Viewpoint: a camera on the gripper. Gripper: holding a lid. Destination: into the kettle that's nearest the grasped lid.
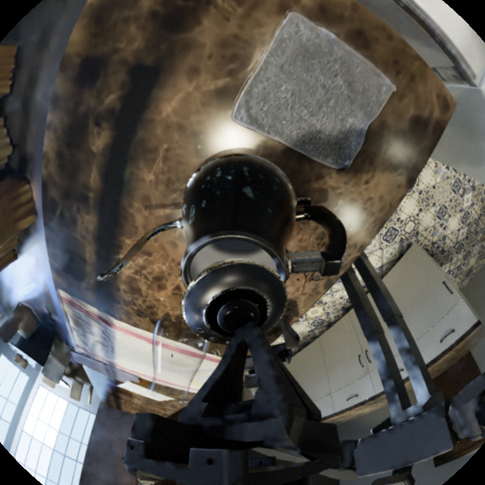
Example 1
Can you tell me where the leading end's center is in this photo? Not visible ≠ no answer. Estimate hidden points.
(233, 297)
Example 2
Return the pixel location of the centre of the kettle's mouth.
(233, 280)
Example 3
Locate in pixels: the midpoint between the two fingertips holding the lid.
(246, 325)
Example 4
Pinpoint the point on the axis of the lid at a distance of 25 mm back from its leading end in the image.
(238, 318)
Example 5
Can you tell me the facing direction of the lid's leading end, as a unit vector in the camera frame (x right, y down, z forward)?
[-0.18, -0.38, 0.91]
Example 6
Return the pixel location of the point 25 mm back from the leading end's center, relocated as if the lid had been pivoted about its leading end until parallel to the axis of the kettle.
(231, 322)
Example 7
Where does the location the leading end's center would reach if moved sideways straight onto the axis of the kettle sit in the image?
(231, 295)
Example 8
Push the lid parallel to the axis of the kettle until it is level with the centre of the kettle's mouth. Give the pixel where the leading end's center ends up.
(234, 281)
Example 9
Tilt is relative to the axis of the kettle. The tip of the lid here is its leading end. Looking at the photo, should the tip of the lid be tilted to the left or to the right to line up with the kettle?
To the right.
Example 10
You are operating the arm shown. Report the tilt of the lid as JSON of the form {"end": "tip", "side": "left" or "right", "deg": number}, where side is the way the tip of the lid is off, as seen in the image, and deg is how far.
{"end": "tip", "side": "left", "deg": 10.9}
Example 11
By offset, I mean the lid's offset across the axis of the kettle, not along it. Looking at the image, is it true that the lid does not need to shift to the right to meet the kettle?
Yes
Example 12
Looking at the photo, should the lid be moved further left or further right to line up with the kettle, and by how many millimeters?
Further left, 1 mm
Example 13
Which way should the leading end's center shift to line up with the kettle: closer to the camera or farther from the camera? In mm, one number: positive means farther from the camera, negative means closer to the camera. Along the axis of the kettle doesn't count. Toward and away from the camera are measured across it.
-2
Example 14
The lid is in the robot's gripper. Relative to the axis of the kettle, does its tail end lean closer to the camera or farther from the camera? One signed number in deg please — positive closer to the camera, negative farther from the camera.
11.6
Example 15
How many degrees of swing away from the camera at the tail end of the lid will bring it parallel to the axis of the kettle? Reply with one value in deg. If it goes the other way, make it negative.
11.6
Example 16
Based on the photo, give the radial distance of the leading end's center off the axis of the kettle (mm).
2 mm
